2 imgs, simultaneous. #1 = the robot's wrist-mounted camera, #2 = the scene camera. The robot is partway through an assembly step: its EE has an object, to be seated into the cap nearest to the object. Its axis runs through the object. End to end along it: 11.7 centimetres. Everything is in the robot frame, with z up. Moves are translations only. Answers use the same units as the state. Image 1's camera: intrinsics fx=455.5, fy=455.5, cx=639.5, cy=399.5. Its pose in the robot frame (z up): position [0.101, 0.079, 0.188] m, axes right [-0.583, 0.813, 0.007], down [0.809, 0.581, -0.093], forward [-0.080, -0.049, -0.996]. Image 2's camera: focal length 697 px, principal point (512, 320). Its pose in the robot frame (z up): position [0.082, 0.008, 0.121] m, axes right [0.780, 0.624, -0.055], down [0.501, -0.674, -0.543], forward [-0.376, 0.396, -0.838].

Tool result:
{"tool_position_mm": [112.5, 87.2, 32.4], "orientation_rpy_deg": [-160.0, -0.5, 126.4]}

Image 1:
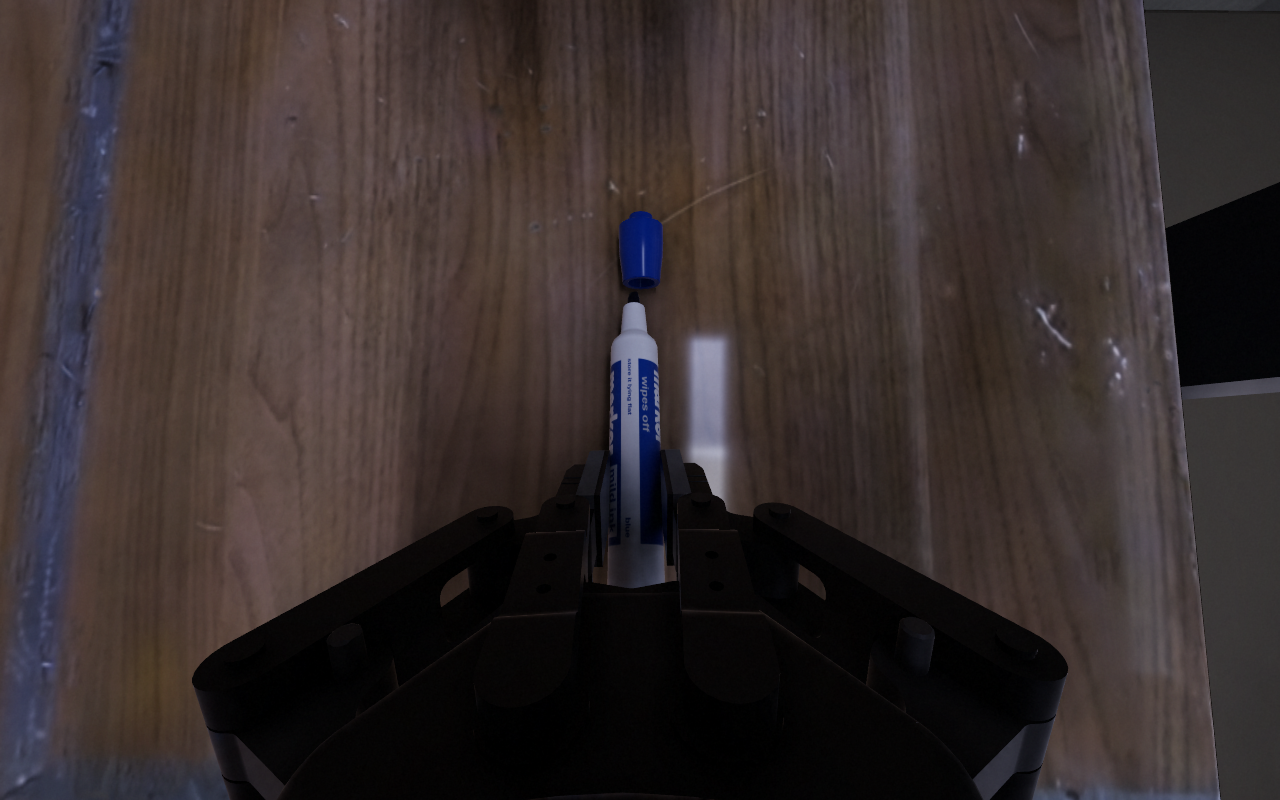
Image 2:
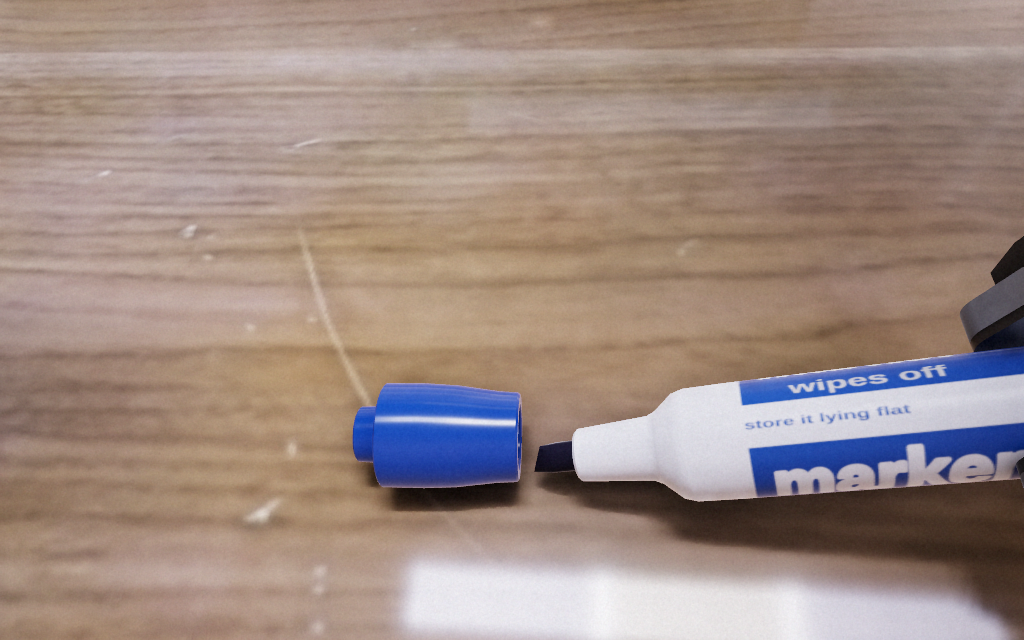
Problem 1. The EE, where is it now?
[112.5, 87.2, 32.4]

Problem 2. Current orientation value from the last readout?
[-160.0, -0.5, 126.4]
